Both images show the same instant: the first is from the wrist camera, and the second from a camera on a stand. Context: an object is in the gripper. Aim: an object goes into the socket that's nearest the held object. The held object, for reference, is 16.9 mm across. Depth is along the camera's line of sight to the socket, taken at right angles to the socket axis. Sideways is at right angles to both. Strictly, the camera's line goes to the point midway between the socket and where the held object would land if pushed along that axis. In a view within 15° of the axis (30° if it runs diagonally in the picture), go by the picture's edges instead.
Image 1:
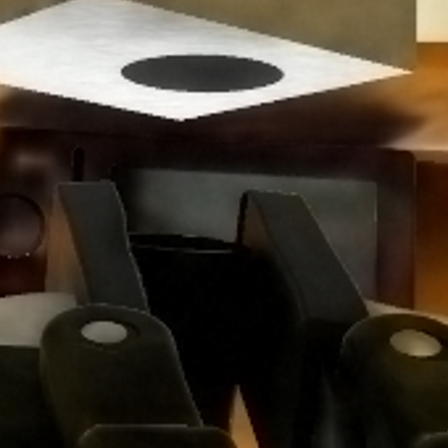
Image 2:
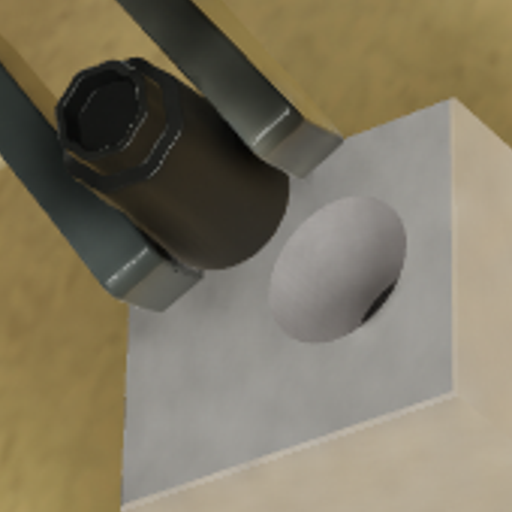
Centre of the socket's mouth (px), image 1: [201, 74]
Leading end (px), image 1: [177, 241]
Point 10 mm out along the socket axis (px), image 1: [198, 155]
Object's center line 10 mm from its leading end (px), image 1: [172, 325]
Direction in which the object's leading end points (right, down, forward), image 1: [0.05, -1.00, -0.06]
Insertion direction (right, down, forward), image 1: [0.07, -0.98, 0.18]
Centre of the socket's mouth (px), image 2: [337, 269]
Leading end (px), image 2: [223, 200]
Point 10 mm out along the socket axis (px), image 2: [288, 229]
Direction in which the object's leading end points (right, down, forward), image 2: [0.43, 0.32, 0.84]
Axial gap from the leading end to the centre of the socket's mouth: 20 mm
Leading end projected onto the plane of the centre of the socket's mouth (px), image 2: [325, 283]
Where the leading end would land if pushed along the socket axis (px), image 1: [183, 73]

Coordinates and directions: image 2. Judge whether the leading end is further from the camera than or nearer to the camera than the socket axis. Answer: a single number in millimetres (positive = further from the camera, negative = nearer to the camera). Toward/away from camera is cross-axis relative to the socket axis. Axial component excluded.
0

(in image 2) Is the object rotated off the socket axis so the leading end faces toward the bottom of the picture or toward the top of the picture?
Up

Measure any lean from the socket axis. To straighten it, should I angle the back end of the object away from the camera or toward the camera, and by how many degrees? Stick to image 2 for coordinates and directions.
Away from the camera, 14 degrees

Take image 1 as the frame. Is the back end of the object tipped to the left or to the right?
left
